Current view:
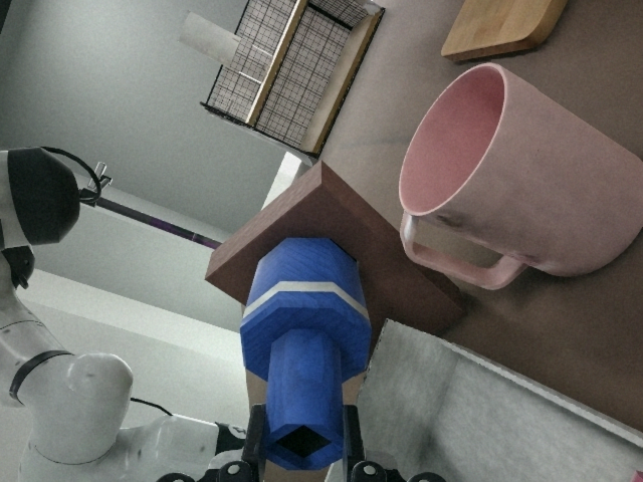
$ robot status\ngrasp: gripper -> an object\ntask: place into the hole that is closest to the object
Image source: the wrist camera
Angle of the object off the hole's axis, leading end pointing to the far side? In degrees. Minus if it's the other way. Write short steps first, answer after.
If it were straight, the object would be seen about 43° from end-on
It's seen about 39° from end-on
Its back end leans 43 - 39 = 4° to the near side, so its leading end points to the far side
Answer: 4
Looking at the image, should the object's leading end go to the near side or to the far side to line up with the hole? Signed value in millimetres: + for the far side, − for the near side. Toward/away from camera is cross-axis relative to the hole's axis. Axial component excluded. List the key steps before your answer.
Leading end at (307, 276), hole at (308, 276)
Gap along the axis ≈ 3.4 mm
Pushed straight in, it lands at (307, 273)
Its miss has a component of 3.8 px to the near side
Scale that way ≈ 1.16 px/mm
Offset = 3.8 / 1.16 = 3.3 mm
Answer: 3.3
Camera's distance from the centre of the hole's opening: 28.8 cm
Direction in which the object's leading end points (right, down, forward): [-0.01, -0.56, 0.83]
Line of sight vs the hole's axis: 43°
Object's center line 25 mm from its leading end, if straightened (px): (306, 306)
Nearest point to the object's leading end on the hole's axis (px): (308, 280)
